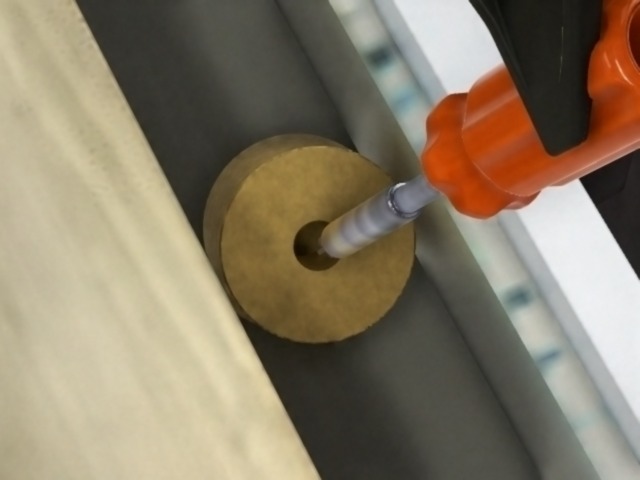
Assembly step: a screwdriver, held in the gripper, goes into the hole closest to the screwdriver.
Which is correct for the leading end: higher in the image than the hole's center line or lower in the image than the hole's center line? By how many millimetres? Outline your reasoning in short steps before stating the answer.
Leading end at (321, 250), hole at (318, 245)
Gap along the axis ≈ 6.1 mm
Pushed straight in, it lands at (317, 247)
Its miss has a component of 1.2 px down in the image
Scale that way ≈ 3.59 px/mm
Offset = 1.2 / 3.59 = 0.3 mm
Final answer: 0.3 mm lower
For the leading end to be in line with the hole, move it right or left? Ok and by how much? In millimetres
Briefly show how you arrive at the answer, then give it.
Leading end at (321, 250), hole at (318, 245)
Gap along the axis ≈ 6.1 mm
Pushed straight in, it lands at (317, 247)
Its miss has a component of 1.3 px left
Scale that way ≈ 3.58 px/mm
Offset = 1.3 / 3.58 = 0.4 mm
Final answer: 0.4 mm right
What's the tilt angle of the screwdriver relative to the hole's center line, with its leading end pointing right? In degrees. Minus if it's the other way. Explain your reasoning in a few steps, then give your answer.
Leading end at (321, 250)
50 mm back along its center line: (389, 210)
If it were straight, that would be at (356, 280)
The difference has a component of 36.2 px right
At about 3.95 px/mm, that's 36.2 / 3.95 = 9.2 mm
Its tail end leans asin(9.2 / 50) = 11° that way, so its leading end points left
Final answer: -11
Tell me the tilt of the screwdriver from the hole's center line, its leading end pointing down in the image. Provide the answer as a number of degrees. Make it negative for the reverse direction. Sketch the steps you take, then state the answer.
Leading end at (321, 250)
50 mm back along its center line: (389, 210)
If it were straight, that would be at (356, 280)
The difference has a component of 67.1 px up in the image
At about 3.99 px/mm, that's 67.1 / 3.99 = 16.8 mm
Its tail end leans asin(16.8 / 50) = 20° that way, so its leading end points down in the image
Final answer: 20
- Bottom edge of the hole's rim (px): (318, 271)
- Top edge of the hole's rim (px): (318, 220)
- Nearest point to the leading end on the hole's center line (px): (322, 249)
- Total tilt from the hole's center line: 23 deg
